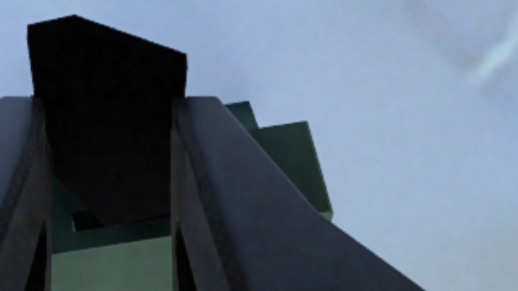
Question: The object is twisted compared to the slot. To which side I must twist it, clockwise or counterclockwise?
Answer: Counterclockwise
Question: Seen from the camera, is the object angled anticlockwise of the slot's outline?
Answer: No
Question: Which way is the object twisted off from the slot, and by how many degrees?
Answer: Clockwise, 7°
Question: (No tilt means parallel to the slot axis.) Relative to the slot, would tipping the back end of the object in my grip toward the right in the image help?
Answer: Yes
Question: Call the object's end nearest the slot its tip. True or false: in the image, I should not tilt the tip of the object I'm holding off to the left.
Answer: False
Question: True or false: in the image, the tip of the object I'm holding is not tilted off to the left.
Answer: True
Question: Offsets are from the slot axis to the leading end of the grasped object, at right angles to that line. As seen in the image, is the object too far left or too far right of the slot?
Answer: Too far left
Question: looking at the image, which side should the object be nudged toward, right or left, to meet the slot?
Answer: right
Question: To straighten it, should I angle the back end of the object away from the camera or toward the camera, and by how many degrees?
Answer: Toward the camera, 8 degrees
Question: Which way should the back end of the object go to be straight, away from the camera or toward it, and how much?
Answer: Toward the camera, 8 degrees.
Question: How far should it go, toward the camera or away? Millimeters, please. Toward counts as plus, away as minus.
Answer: -2.4 mm
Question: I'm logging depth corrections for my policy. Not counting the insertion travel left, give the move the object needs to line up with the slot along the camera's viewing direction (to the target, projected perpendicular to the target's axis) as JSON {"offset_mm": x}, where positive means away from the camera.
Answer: {"offset_mm": 2.4}
